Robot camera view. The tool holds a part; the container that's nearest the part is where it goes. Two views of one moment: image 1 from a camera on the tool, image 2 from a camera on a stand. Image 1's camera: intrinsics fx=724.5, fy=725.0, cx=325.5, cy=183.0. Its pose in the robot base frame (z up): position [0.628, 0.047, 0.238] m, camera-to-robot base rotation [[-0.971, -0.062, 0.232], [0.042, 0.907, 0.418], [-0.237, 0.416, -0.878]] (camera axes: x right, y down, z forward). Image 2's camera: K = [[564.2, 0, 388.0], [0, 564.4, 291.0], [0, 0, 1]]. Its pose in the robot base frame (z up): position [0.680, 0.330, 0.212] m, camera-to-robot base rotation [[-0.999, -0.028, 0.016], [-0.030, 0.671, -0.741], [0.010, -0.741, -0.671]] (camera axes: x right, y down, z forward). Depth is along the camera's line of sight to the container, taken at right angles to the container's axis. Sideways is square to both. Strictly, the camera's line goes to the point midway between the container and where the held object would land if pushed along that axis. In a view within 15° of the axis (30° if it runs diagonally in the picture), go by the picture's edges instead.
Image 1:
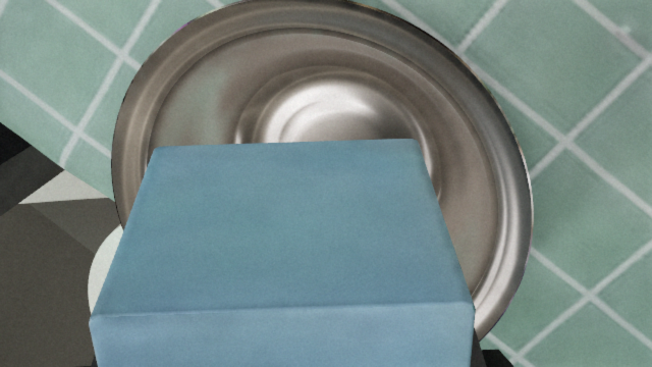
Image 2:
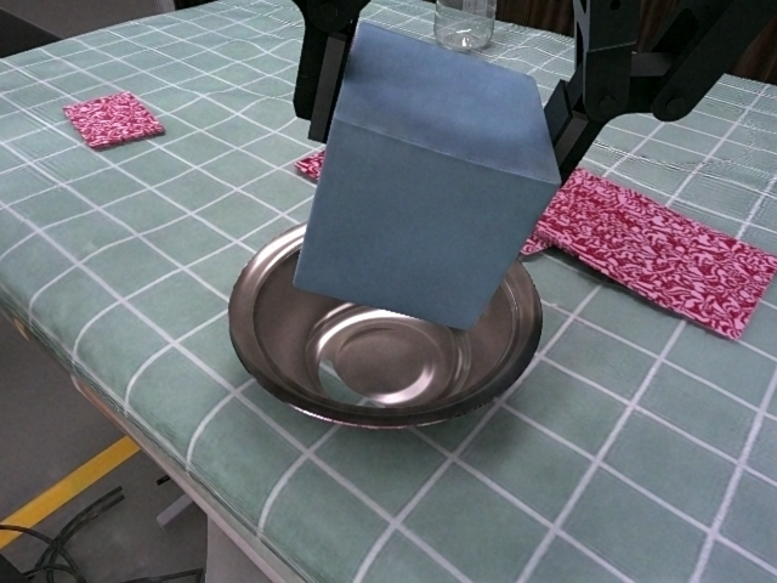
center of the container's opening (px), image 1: (308, 215)
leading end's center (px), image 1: (290, 256)
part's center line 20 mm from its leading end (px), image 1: (290, 300)
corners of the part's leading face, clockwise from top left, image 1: (150, 144), (419, 136), (408, 349), (181, 358)
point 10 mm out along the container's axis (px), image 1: (300, 230)
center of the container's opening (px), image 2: (384, 295)
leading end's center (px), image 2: (389, 247)
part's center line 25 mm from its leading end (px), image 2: (408, 199)
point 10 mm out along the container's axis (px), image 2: (385, 278)
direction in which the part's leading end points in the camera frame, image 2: [-0.28, 0.66, 0.69]
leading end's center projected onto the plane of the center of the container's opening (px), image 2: (389, 294)
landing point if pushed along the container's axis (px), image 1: (314, 213)
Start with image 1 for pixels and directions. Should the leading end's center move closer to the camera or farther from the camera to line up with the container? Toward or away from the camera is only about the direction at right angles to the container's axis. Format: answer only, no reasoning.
farther
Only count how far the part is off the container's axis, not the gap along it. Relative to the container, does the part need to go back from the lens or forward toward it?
Back from the lens, 1.5 mm.
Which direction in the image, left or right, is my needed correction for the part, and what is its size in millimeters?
Left, 1.3 mm
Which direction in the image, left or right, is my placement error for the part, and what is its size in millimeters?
Right, 1.3 mm
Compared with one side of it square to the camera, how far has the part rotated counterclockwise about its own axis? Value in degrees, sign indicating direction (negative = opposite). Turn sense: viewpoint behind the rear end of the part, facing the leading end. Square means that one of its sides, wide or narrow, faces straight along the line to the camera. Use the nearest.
3
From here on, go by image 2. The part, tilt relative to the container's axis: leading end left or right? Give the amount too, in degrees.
16° left
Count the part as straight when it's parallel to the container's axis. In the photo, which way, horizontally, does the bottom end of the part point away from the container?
Left
